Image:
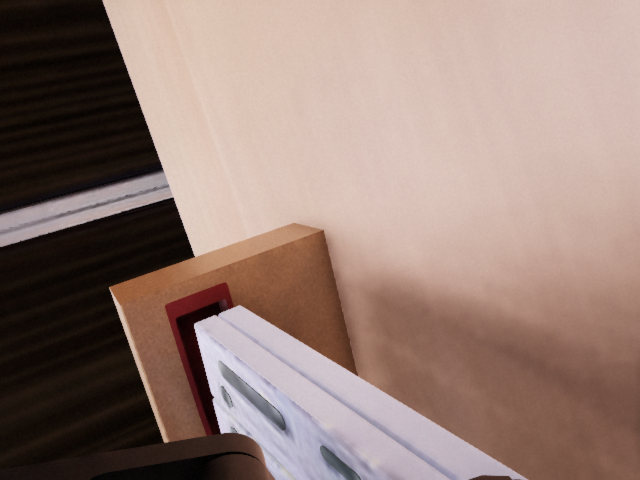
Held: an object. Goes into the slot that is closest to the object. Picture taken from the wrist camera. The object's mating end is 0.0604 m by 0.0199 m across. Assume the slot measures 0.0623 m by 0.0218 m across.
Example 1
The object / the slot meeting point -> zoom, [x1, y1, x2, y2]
[30, 130, 380, 480]
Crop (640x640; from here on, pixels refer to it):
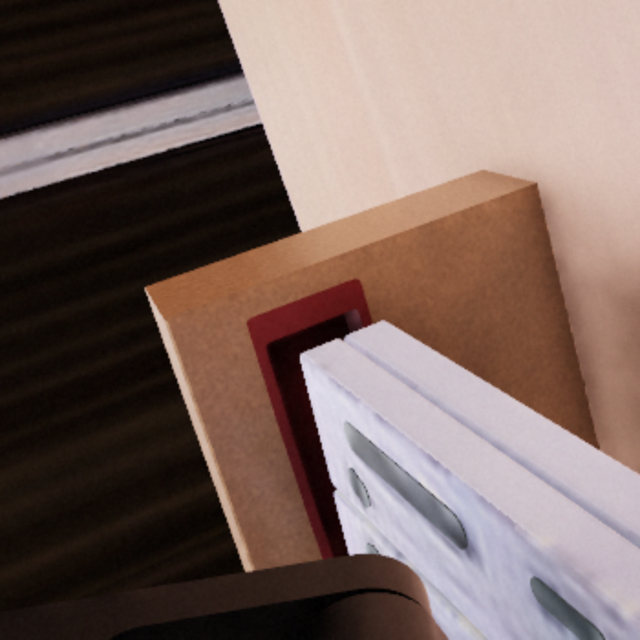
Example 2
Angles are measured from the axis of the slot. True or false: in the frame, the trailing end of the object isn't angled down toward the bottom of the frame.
False
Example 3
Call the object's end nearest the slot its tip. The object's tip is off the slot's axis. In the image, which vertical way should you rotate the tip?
Down
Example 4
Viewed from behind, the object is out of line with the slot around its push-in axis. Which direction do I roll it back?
Counterclockwise
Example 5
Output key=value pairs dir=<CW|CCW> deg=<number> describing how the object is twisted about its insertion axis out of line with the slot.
dir=CW deg=2
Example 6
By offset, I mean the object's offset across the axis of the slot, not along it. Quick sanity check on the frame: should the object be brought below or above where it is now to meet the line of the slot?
Below
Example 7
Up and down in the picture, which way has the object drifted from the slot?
Up
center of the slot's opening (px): (350, 450)
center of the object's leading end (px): (370, 461)
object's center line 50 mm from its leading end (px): (496, 572)
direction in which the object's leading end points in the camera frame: [-0.56, -0.17, 0.81]
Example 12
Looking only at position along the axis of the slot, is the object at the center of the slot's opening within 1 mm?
no
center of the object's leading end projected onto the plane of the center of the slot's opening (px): (349, 437)
